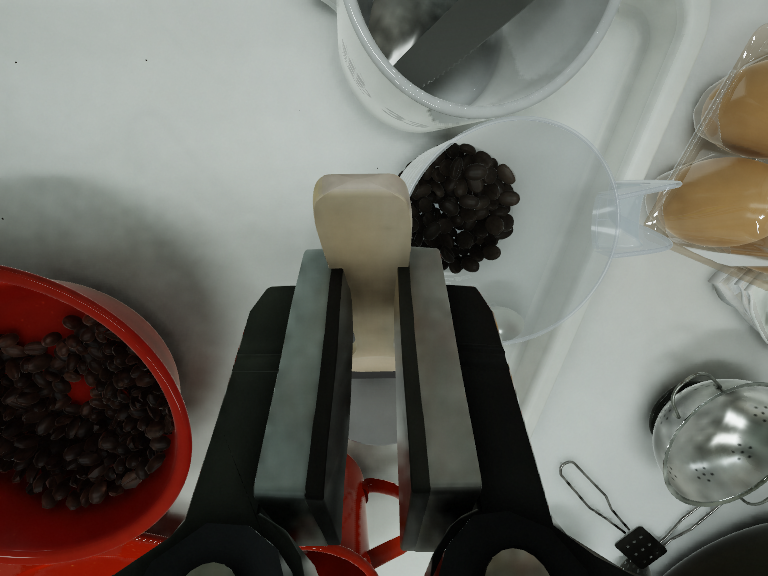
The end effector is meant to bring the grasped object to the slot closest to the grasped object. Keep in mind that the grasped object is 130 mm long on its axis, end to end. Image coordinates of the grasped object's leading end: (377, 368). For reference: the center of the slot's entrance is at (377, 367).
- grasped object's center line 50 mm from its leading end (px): (375, 344)
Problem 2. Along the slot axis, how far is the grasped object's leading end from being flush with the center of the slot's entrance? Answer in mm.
Hard to tell from nearly end-on: probably 0 to 7 mm. A side view would settle it.
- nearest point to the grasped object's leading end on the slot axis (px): (376, 368)
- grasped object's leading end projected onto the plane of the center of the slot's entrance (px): (378, 367)
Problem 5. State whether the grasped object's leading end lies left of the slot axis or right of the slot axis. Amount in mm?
0 mm
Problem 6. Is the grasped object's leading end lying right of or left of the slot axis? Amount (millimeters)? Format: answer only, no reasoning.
0 mm
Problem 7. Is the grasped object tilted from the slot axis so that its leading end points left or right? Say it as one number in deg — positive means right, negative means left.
-3
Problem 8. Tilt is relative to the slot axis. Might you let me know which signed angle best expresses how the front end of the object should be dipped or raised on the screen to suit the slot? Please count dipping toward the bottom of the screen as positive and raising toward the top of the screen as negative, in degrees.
-17°
